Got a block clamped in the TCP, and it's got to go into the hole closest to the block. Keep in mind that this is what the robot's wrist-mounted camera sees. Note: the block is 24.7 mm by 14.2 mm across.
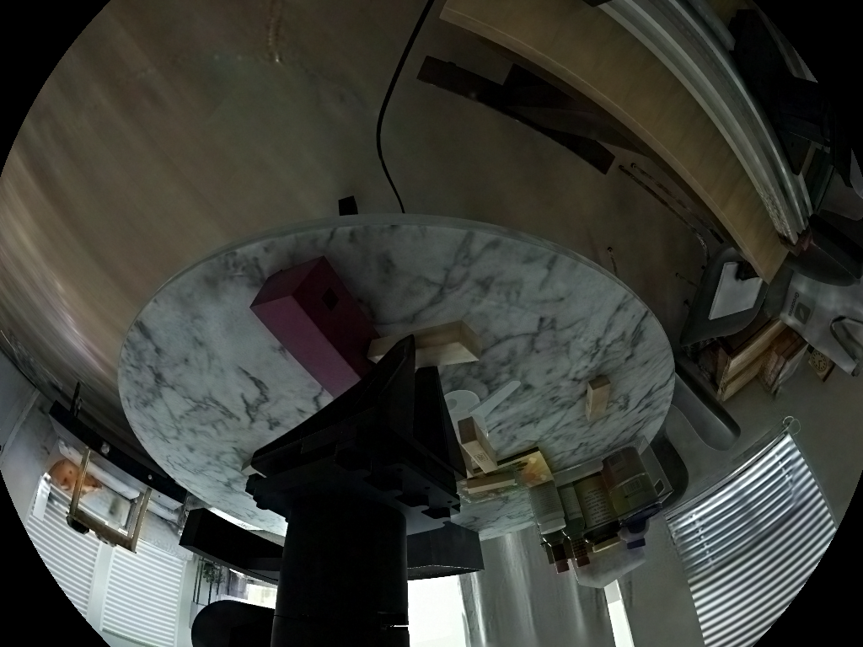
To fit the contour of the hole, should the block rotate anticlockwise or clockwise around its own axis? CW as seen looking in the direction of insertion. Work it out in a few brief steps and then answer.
Across its leading end, its midline runs from [377, 365] to [382, 347]
Matched to the hole, that would run from [376, 364] to [384, 348]
So it's rolled about 13° anticlockwise
Final answer: clockwise
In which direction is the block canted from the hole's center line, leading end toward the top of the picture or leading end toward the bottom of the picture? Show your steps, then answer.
Leading end at [380, 356]
50 mm back along its center line: [436, 346]
If it were straight, that would be at [443, 352]
The difference has a component of 5.9 px toward the top of the picture
At about 1.59 px/mm, that's 5.9 / 1.59 = 3.7 mm
Its back end leans asin(3.7 / 50) = 4° that way, so its leading end points toward the bottom of the picture
Final answer: down
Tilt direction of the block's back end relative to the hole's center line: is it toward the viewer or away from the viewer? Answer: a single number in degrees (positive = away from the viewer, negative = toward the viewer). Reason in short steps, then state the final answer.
If it were straight, the block would be seen about 53° from end-on
It's seen about 44° from end-on
Its back end leans 53 - 44 = 9° toward the viewer, so its leading end points away from the viewer
Final answer: -9
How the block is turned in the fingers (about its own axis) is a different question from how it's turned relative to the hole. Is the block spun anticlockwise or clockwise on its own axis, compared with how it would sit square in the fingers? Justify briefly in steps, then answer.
Across its leading end, its midline runs from [377, 365] to [382, 347]
Square in the fingers, that would run from [376, 363] to [384, 348]
So it's rolled about 14° anticlockwise
Final answer: anticlockwise
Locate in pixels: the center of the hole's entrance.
[374, 356]
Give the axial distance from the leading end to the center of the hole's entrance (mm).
5.8 mm
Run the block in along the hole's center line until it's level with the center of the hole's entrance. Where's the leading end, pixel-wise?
[374, 356]
